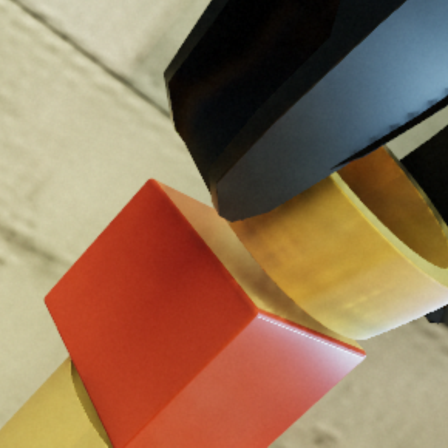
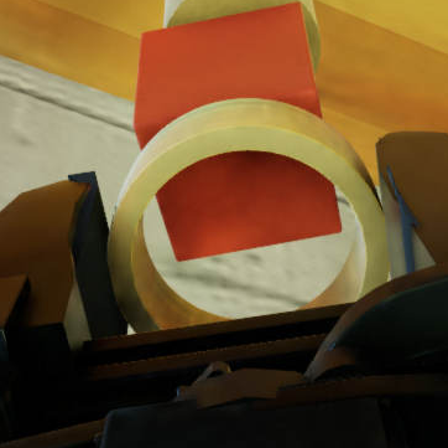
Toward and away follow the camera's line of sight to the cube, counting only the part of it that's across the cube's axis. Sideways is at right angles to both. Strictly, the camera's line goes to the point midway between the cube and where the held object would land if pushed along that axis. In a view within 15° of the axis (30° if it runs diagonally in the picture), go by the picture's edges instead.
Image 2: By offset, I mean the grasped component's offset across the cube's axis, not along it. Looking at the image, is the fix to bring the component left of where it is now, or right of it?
The fix is to bring it left.
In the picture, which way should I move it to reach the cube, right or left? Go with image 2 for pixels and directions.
left
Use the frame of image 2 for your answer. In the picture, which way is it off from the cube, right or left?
right
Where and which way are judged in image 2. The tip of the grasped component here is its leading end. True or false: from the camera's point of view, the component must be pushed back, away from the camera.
False
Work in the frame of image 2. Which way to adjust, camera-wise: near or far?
Near.
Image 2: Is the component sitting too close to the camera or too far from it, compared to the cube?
Too far
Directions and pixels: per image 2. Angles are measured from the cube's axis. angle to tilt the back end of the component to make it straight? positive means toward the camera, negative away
-16°
